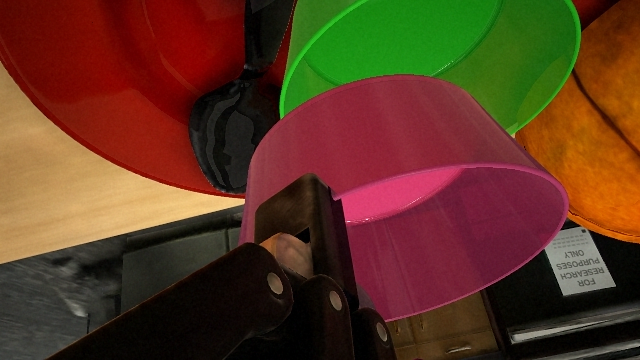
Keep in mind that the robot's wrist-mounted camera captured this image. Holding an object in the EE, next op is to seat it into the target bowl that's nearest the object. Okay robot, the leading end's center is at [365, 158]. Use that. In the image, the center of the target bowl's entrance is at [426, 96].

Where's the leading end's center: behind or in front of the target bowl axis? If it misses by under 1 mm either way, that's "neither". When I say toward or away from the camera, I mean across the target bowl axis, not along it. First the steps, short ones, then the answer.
Leading end at [365, 158], target bowl at [426, 96]
Gap along the axis ≈ 16.1 mm
Pushed straight in, it lands at [357, 127]
Its miss has a component of 8.5 px away from the viewer
Scale that way ≈ 1.43 px/mm
Offset = 8.5 / 1.43 = 5.9 mm
Answer: behind
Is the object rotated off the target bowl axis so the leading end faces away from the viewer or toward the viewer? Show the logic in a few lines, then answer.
Leading end at [365, 158]
30 mm back along its center line: [386, 221]
If it were straight, that would be at [383, 224]
The difference has a component of 1.4 px toward the viewer
At about 1.12 px/mm, that's 1.4 / 1.12 = 1.2 mm
Its back end leans asin(1.2 / 30) = 2° that way, so its leading end points away from the viewer
Answer: away
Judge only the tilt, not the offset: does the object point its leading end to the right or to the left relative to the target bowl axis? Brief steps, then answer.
Leading end at [365, 158]
30 mm back along its center line: [386, 221]
If it were straight, that would be at [383, 224]
The difference has a component of 4.1 px to the right
At about 2.67 px/mm, that's 4.1 / 2.67 = 1.5 mm
Its back end leans asin(1.5 / 30) = 3° that way, so its leading end points to the left
Answer: left
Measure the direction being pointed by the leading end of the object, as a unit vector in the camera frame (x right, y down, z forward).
[-0.20, -0.81, 0.55]
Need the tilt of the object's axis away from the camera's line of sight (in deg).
56
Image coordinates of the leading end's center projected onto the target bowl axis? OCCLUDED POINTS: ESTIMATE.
[438, 127]
